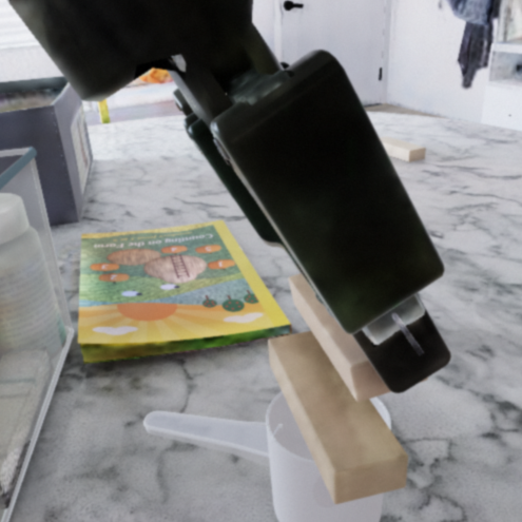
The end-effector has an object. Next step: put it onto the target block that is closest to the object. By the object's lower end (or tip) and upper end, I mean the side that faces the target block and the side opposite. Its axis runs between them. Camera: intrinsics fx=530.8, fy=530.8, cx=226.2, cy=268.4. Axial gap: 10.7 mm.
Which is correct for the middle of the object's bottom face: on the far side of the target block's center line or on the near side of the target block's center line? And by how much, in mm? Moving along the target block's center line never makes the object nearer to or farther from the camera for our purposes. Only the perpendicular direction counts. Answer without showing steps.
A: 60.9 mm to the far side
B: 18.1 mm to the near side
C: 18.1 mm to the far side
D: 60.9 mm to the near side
C
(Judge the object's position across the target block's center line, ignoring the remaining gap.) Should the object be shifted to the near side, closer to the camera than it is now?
Yes
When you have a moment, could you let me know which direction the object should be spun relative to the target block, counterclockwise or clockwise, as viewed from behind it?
Counterclockwise
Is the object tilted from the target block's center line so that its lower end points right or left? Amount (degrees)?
11° right
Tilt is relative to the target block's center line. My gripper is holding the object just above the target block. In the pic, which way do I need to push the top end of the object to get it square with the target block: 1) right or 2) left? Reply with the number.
1
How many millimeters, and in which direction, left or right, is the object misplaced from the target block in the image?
8.2 mm, right
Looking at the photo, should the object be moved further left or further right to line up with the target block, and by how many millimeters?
Further left, 8.2 mm
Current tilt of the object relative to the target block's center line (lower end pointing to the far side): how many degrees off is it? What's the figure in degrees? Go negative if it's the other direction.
-1
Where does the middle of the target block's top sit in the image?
(327, 387)
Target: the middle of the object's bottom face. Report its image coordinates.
(350, 336)
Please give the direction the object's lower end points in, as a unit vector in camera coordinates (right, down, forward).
[0.26, 0.89, 0.39]
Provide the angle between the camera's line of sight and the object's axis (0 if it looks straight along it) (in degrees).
57
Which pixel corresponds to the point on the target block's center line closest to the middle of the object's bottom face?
(327, 364)
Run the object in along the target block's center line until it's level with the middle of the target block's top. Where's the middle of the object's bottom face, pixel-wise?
(349, 358)
